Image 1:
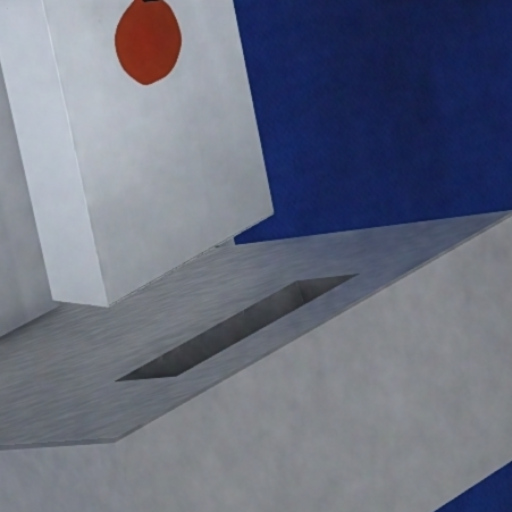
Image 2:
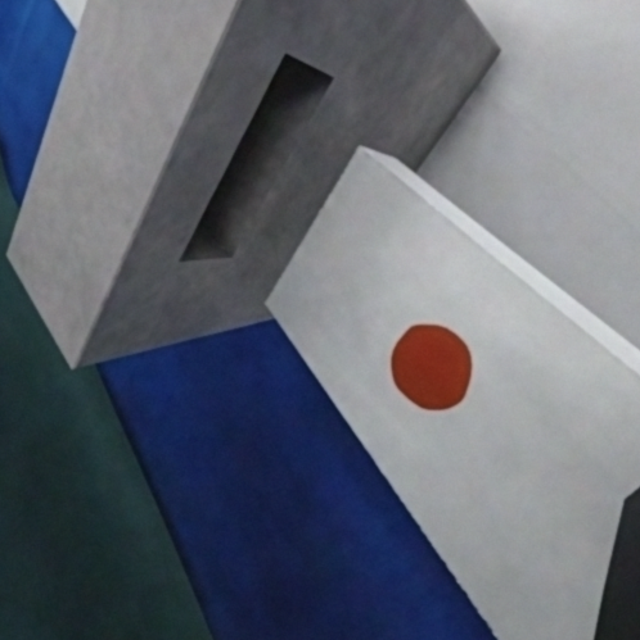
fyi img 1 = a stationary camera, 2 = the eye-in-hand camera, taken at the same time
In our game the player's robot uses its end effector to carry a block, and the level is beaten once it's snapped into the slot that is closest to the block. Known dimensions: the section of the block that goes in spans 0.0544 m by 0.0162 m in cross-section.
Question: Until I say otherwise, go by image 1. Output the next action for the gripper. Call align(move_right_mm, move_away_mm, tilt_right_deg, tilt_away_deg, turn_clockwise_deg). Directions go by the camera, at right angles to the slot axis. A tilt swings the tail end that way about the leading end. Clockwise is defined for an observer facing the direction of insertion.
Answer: align(9.8, -23.7, -7, 8, 2)
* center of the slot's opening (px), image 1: (238, 326)
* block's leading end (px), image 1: (165, 256)
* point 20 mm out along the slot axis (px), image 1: (208, 236)
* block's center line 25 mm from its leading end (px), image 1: (142, 146)
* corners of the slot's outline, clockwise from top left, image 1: (113, 381), (296, 280), (360, 273), (176, 376)
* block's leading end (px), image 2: (327, 233)
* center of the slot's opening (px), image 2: (254, 172)
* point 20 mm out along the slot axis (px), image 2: (305, 220)
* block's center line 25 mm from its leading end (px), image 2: (381, 291)
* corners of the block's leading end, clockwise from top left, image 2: (359, 144), (395, 157), (302, 301), (264, 303)
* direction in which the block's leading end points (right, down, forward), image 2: [-0.53, -0.62, 0.57]
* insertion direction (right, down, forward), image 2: [-0.65, -0.63, 0.43]
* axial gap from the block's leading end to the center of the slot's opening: 14.5 mm
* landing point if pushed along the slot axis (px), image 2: (295, 203)
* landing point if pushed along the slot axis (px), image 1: (187, 320)
